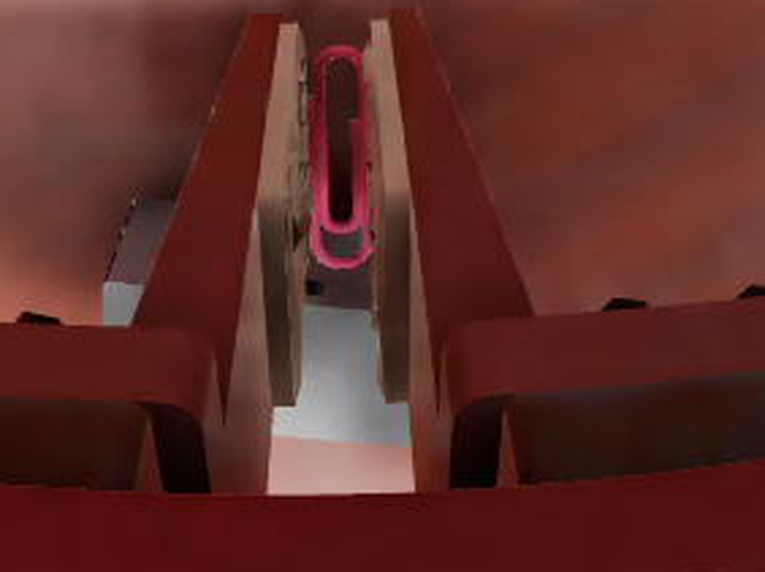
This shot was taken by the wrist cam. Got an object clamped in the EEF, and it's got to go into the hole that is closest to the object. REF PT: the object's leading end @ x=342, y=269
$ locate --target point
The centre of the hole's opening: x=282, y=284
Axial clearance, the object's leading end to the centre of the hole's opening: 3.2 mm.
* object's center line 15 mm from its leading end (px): x=339, y=154
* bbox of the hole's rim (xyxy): [243, 274, 320, 294]
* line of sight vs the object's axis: 64 degrees
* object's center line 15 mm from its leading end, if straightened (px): x=358, y=160
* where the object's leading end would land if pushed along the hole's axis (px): x=339, y=291

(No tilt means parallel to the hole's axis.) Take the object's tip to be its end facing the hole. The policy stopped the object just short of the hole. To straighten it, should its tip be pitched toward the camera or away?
Its tip should be pitched away from the camera.

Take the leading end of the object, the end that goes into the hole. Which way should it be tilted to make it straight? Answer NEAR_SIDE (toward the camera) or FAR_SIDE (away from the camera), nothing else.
FAR_SIDE

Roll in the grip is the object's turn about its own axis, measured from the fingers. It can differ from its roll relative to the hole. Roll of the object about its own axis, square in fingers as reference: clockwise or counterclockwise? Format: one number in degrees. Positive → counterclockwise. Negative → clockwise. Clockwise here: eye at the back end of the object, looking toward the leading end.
1

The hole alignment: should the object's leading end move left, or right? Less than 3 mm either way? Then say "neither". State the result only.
left

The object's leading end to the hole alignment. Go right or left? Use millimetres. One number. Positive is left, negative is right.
7.1

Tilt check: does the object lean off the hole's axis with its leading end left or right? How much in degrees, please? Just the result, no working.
9 degrees right

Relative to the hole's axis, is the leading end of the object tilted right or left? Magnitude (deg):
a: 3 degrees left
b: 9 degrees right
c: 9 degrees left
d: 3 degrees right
b
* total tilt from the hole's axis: 10 degrees
